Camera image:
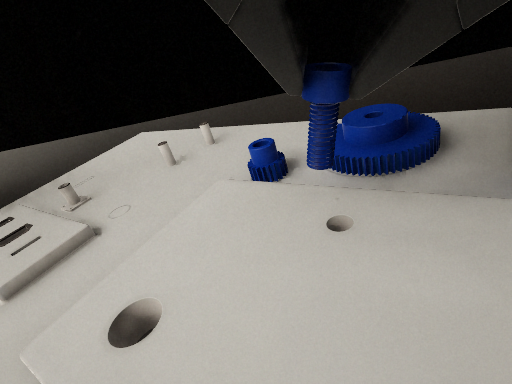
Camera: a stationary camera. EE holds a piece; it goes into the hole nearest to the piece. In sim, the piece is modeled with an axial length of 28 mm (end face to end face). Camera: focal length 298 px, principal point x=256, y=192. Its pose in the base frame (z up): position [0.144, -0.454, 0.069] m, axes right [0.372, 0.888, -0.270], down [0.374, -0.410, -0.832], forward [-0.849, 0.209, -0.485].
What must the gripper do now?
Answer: Swing the piece's top 14° left, pivoting on its leading end. Shift the piece 3 mm right. Then push it straight in.

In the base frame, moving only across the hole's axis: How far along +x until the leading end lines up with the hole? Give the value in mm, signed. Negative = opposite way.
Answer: 2

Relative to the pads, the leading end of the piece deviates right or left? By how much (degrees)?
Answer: 3° right

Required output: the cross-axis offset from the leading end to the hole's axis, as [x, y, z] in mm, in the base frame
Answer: [1.5, 2.6, 0.0]

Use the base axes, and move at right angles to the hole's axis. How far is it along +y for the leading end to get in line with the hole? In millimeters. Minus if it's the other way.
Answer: 3

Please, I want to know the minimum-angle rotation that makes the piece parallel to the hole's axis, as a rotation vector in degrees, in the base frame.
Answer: [12, -7, 0]

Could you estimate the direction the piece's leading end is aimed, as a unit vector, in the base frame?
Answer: [-0.12, -0.20, -0.97]

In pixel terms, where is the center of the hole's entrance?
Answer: x=339, y=222

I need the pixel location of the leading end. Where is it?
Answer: x=319, y=163

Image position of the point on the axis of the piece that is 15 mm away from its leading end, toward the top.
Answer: x=323, y=116

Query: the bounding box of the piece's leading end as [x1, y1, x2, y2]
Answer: [306, 158, 333, 170]

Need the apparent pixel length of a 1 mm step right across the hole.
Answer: 3.0

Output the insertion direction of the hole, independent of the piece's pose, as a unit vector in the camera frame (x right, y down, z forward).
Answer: [0.27, 0.83, 0.48]

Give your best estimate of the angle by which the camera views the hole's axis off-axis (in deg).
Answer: 52

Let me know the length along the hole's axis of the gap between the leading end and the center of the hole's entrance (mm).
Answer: 24

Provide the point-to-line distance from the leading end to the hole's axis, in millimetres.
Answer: 3
